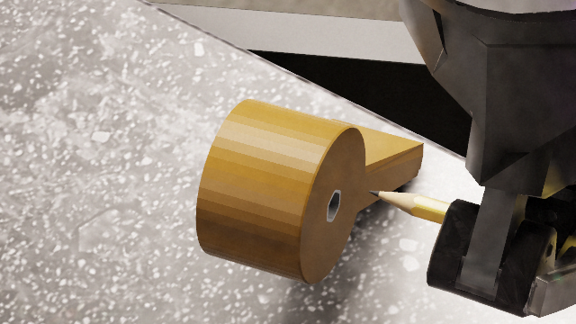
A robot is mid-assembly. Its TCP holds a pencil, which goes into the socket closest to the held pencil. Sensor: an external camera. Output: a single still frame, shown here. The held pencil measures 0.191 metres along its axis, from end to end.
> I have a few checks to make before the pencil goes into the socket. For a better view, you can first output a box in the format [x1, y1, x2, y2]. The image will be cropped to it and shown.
[310, 90, 470, 250]
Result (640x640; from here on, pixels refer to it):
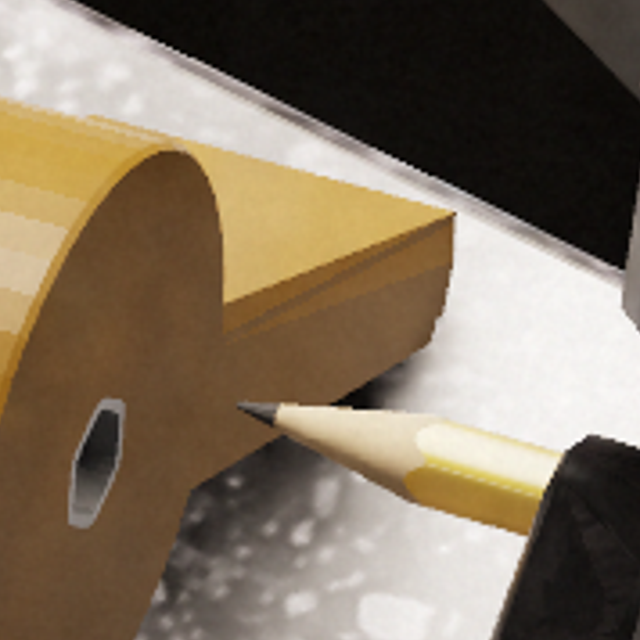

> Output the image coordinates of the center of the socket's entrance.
(96, 462)

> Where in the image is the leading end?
(237, 404)

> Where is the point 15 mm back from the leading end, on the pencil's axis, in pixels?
(420, 458)

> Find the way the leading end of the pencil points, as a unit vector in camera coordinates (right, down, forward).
[-0.90, -0.26, 0.35]

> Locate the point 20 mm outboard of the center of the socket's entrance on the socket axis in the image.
(339, 531)

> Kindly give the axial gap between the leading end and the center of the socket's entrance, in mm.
10 mm

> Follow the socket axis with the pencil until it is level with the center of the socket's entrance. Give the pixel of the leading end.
(121, 372)
